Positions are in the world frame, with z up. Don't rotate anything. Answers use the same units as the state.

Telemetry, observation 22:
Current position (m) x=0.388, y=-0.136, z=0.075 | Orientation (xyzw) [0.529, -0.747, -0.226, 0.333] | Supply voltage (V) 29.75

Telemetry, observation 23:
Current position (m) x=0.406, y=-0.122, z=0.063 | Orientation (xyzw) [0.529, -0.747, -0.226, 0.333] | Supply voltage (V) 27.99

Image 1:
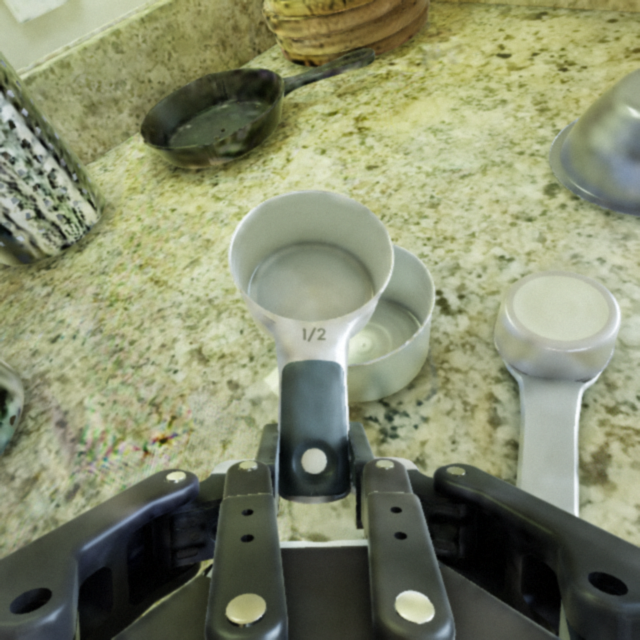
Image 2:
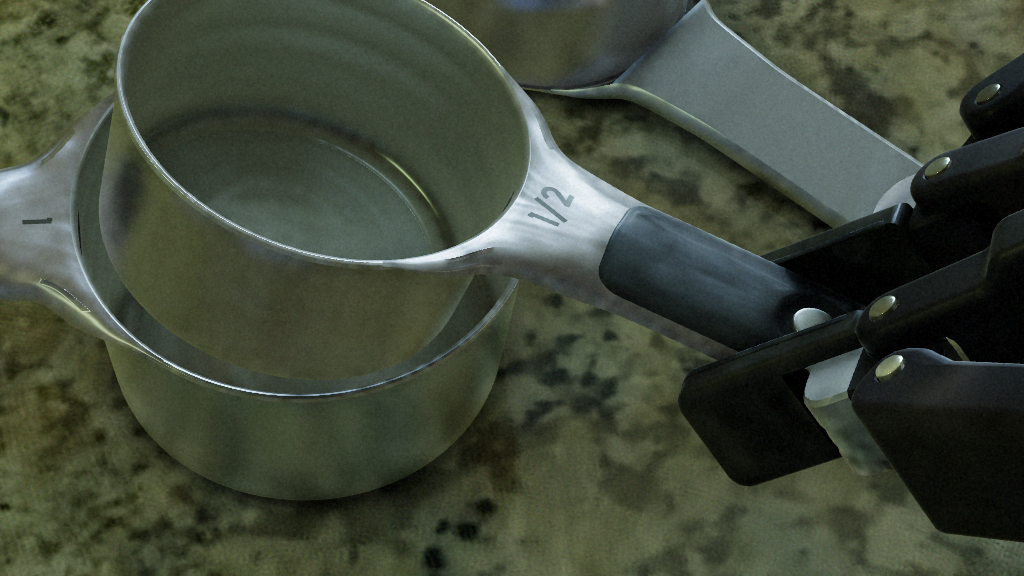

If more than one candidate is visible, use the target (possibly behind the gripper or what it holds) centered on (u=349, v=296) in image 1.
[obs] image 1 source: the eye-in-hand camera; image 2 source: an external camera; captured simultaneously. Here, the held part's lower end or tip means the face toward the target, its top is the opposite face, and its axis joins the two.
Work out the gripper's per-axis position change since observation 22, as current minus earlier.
x=0.018, y=0.014, z=-0.012
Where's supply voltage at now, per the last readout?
27.99 V
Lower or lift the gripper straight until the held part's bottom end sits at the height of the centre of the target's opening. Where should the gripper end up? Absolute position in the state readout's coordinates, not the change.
x=0.406, y=-0.122, z=0.051
